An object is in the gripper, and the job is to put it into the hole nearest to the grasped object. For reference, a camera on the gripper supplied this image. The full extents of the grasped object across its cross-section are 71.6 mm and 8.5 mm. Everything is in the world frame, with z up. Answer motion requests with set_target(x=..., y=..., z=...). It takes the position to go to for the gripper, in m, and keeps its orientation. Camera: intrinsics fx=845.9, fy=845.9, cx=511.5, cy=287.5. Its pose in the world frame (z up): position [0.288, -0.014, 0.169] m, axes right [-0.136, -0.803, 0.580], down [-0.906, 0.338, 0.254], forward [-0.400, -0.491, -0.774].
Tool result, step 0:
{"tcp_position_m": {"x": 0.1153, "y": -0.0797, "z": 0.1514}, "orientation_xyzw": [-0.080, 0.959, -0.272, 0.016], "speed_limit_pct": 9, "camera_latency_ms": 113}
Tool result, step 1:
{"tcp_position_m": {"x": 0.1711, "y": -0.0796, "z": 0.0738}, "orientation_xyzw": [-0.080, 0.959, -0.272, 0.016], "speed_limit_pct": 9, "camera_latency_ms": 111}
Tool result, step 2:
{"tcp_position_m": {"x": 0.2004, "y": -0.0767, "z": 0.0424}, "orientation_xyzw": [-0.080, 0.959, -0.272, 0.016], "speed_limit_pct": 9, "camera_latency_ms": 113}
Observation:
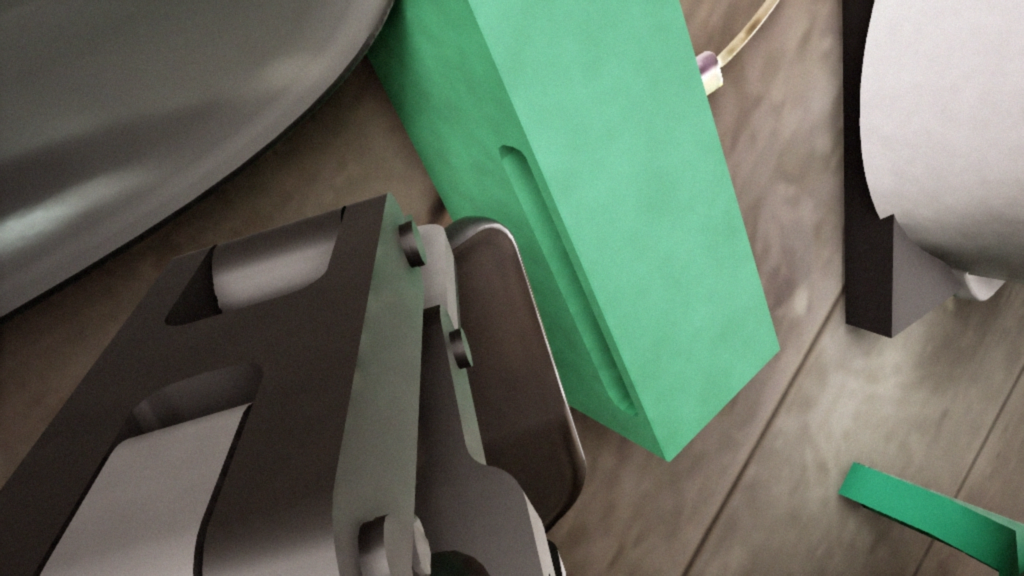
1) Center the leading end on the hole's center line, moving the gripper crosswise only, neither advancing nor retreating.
set_target(x=0.2066, y=-0.0747, z=0.0423)
